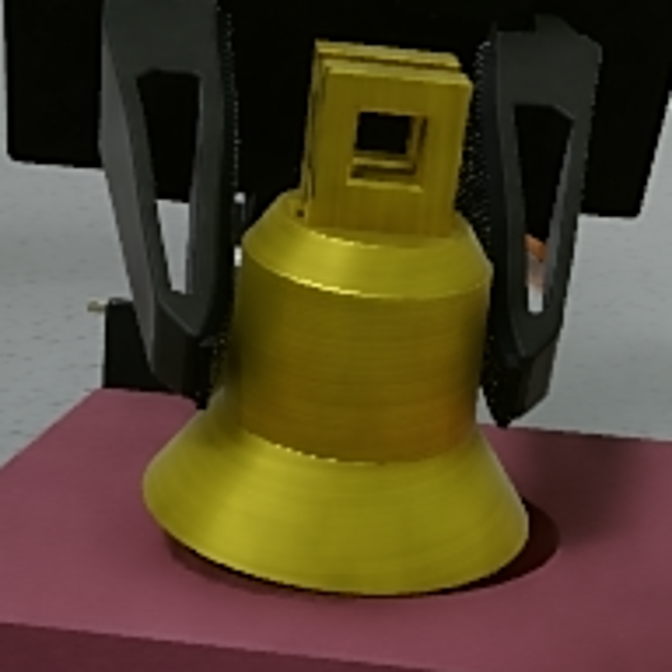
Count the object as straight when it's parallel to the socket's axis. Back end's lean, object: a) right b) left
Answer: a
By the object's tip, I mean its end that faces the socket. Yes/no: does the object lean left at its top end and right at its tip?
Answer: no
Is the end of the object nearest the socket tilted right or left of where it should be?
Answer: left
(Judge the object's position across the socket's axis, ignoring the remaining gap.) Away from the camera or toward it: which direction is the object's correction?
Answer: Away from the camera.
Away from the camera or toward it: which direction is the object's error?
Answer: Toward the camera.
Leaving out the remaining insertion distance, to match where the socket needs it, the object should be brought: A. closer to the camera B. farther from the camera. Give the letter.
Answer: B
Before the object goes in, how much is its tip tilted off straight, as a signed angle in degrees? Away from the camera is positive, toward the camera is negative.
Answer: +7°
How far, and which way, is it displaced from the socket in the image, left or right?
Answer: 4.3 mm left
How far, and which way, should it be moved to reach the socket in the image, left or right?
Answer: 4.3 mm right
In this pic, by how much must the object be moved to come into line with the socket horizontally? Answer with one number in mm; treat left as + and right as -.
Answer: -4.3 mm
